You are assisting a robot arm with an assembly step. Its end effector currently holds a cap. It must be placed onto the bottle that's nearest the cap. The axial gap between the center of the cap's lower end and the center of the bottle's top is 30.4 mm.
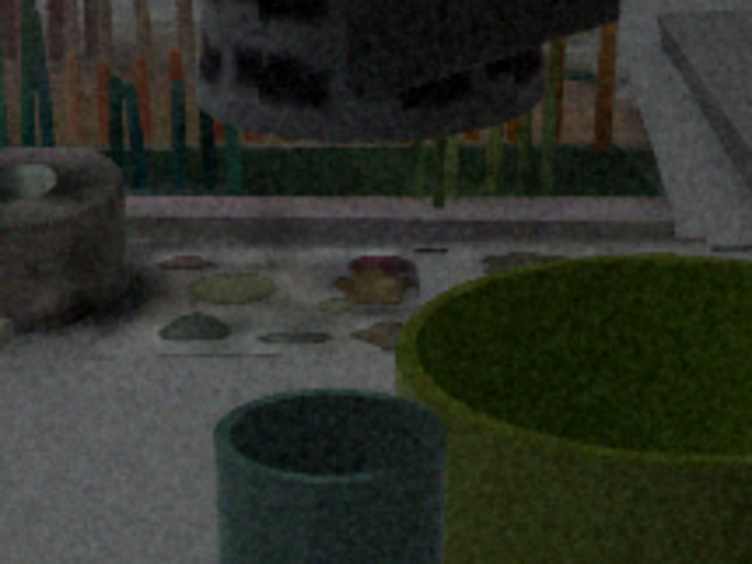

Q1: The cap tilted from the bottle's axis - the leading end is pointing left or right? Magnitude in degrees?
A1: 1 degree right
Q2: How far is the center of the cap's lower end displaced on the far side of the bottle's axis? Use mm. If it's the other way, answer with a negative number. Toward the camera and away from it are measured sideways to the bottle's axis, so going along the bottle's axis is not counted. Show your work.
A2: Leading end at [370, 90], bottle at [329, 433]
Gap along the axis ≈ 30.4 mm
Pushed straight on, it lands at [369, 445]
Its miss has a component of 13.0 px closer to the camera
Scale that way ≈ 4.8 px/mm
Offset = 13.0 / 4.8 = 2.7 mm
=> -2.7
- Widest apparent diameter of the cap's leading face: 350 px
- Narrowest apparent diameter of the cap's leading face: 98 px
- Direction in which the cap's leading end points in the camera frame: [0.04, 0.89, 0.46]
